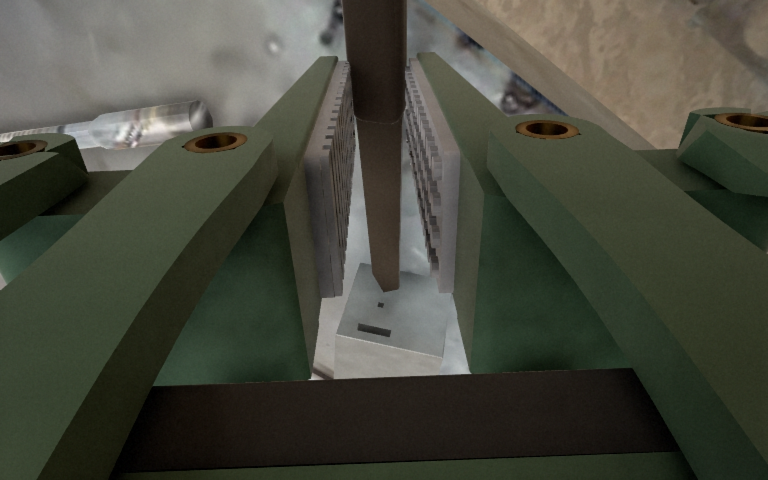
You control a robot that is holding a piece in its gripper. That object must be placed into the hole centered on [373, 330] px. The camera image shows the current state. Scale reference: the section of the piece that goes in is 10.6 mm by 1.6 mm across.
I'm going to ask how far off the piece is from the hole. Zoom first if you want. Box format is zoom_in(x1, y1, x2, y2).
zoom_in(320, 200, 490, 370)
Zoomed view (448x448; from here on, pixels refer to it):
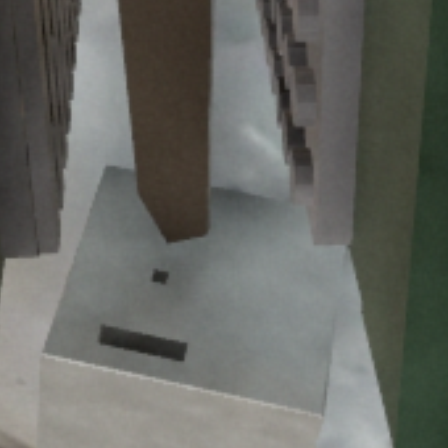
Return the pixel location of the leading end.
(174, 240)
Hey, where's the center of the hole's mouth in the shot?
(142, 343)
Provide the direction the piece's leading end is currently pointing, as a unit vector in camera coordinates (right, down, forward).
[0.03, 0.69, 0.72]
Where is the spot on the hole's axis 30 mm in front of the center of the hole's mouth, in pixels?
(161, 190)
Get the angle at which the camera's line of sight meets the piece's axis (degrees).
37.5°
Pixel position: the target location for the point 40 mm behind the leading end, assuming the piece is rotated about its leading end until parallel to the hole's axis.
(204, 25)
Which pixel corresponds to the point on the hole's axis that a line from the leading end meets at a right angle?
(143, 330)
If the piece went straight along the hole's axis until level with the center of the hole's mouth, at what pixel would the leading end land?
(172, 253)
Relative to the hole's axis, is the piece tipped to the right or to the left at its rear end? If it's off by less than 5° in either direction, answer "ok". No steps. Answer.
Left
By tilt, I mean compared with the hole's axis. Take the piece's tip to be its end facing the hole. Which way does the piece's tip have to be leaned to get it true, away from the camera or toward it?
Toward
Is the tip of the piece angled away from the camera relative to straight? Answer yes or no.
yes
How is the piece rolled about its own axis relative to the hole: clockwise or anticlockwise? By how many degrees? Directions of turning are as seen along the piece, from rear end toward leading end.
Clockwise, 5.6°
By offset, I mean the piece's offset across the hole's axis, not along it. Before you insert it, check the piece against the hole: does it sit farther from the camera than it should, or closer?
Farther
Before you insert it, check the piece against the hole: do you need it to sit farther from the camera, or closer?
Closer
